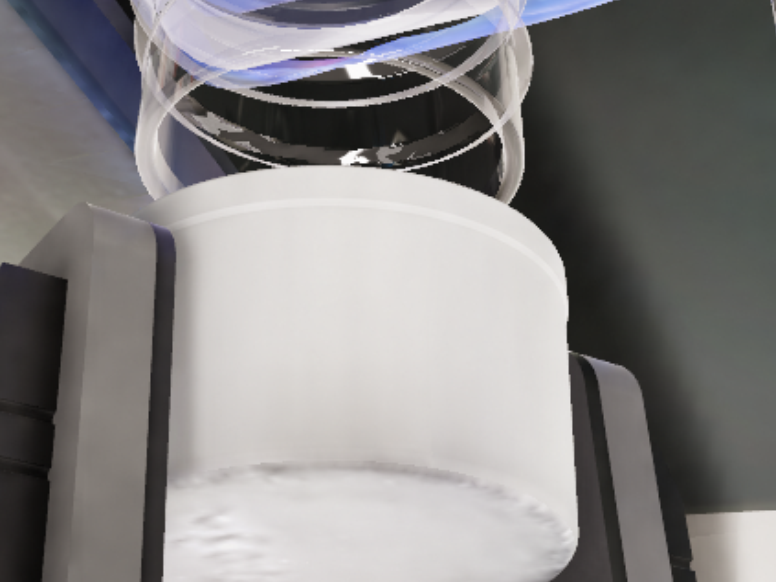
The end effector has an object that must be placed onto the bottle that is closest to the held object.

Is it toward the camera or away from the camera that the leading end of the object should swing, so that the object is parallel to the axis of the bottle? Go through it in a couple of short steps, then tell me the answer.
If it were straight, the object would be seen about 60° from end-on
It's seen about 62° from end-on
Its rear end leans 62 - 60 = 2° away from the camera, so its leading end points toward the camera
Final answer: Away

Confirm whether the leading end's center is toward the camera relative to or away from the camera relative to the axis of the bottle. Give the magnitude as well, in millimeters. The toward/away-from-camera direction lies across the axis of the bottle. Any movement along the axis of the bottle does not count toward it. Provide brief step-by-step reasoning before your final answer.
Leading end at (326, 291), bottle at (329, 173)
Gap along the axis ≈ 8.3 mm
Pushed straight on, it lands at (327, 210)
Its miss has a component of 37.7 px away from the camera
Scale that way ≈ 6.36 px/mm
Offset = 37.7 / 6.36 = 5.9 mm
Final answer: Away, 5.9 mm
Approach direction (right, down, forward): [-0.01, -0.80, 0.60]
